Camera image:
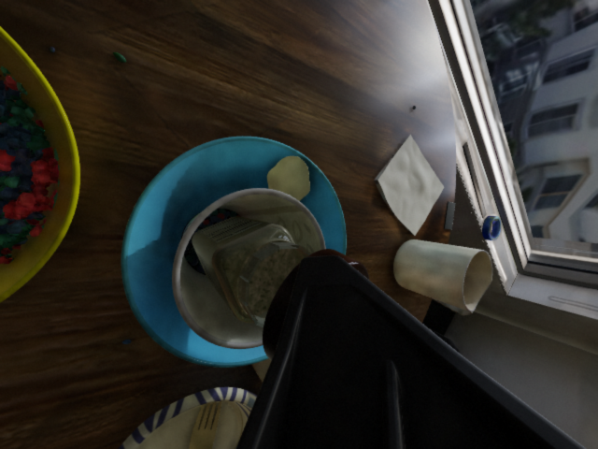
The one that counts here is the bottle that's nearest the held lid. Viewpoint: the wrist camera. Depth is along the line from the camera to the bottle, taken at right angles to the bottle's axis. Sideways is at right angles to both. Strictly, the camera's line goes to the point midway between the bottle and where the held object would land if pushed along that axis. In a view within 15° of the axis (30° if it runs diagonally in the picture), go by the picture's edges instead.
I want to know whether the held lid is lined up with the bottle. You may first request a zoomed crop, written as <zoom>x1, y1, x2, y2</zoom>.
<zoom>200, 220, 410, 430</zoom>
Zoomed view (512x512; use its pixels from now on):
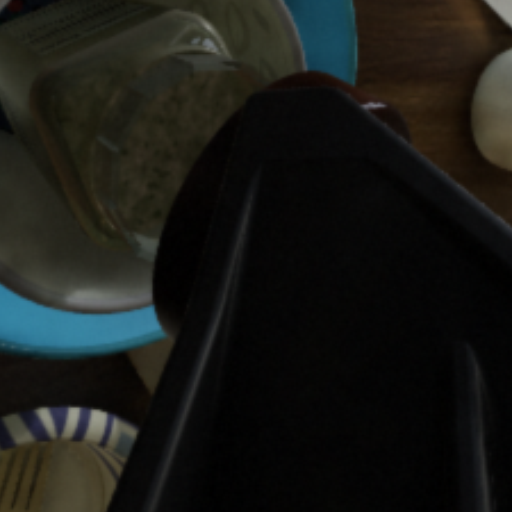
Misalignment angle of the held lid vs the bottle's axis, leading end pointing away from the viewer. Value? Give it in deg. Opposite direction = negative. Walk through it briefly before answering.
If it were straight, the held lid would be seen about 41° from end-on
It's seen about 61° from end-on
Its tail end leans 61 - 41 = 20° away from the viewer, so its leading end points toward the viewer
Answer: -20
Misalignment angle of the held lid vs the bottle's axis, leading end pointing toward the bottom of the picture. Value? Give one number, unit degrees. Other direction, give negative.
-1
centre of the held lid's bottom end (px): (268, 207)
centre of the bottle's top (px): (212, 166)
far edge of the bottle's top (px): (280, 212)
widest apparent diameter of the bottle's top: 220 px
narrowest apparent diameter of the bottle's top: 177 px
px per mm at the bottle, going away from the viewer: 4.6
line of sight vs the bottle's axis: 35 degrees
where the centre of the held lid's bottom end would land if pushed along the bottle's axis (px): (209, 168)
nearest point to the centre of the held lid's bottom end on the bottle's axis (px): (271, 205)
